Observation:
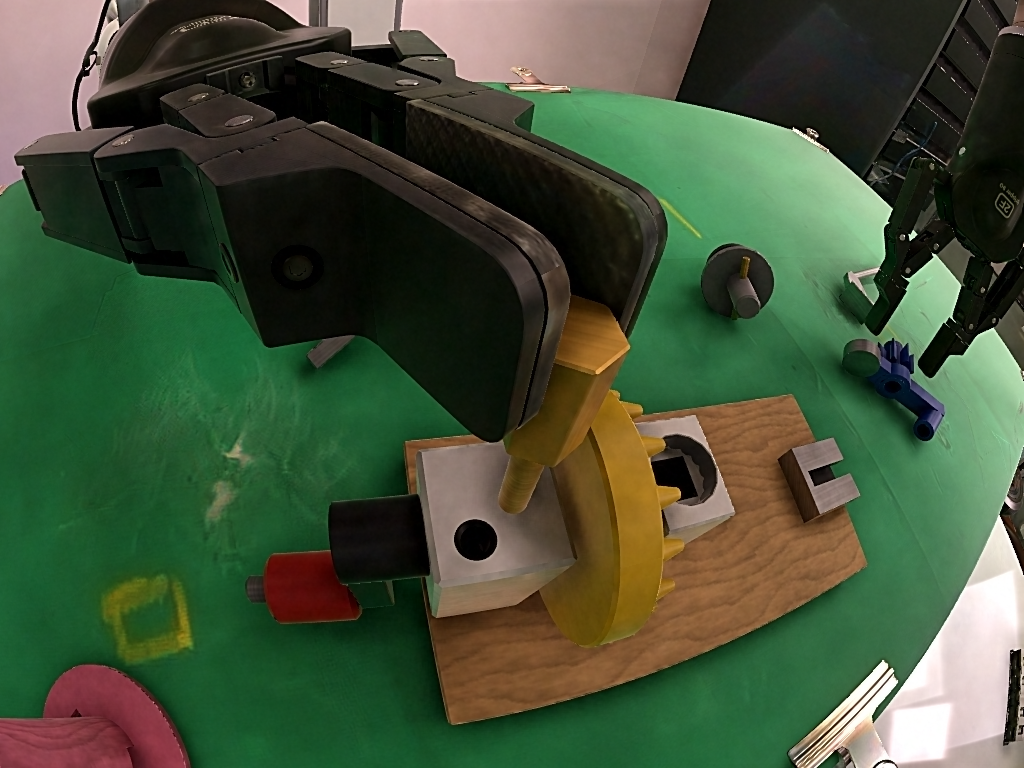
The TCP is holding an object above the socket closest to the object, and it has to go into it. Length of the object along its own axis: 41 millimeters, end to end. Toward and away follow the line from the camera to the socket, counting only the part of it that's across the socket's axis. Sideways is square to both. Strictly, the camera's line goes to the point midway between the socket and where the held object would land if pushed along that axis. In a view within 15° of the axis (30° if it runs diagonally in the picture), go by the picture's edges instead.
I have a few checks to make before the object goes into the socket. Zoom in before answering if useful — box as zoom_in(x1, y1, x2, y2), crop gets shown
zoom_in(390, 400, 590, 600)
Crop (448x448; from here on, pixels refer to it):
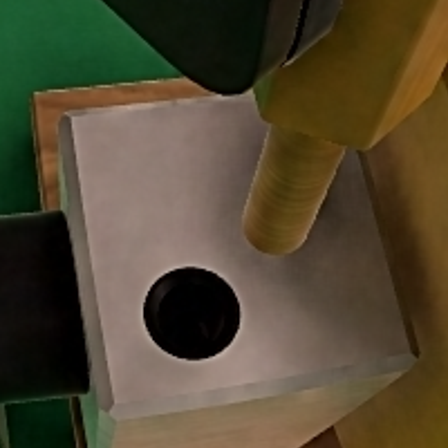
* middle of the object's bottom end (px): (273, 228)
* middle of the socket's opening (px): (192, 313)
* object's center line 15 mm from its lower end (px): (309, 133)
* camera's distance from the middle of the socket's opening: 8.5 cm
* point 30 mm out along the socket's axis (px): (246, 172)
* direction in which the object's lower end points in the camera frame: [-0.15, 0.61, 0.78]
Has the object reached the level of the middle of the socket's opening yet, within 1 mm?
no
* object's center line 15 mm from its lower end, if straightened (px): (315, 146)
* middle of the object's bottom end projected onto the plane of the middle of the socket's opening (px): (252, 269)
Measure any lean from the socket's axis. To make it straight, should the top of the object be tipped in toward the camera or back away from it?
It should be tipped 3 degrees in toward the camera.
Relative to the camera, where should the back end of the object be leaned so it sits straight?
Toward the camera
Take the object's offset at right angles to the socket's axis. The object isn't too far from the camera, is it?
Yes, it is.
